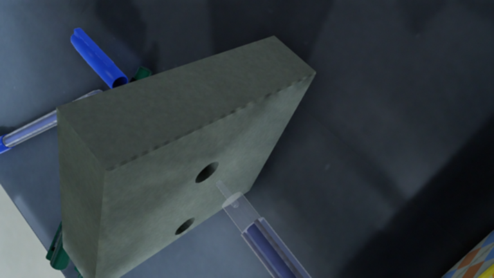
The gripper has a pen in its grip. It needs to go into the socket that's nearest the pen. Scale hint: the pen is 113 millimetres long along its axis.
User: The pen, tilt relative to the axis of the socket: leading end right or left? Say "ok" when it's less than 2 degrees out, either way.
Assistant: right
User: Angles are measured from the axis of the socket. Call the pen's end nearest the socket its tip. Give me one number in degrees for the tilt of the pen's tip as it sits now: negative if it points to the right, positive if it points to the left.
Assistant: -4°
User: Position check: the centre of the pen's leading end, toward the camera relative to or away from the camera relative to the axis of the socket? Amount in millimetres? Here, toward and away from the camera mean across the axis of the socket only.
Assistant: toward, 6.4 mm
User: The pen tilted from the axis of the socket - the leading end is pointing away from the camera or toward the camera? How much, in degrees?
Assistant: away, 1 degree
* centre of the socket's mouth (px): [207, 172]
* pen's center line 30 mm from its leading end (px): [276, 256]
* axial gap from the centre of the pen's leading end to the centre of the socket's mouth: 6.9 mm
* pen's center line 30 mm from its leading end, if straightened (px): [281, 252]
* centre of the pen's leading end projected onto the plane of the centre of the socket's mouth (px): [204, 166]
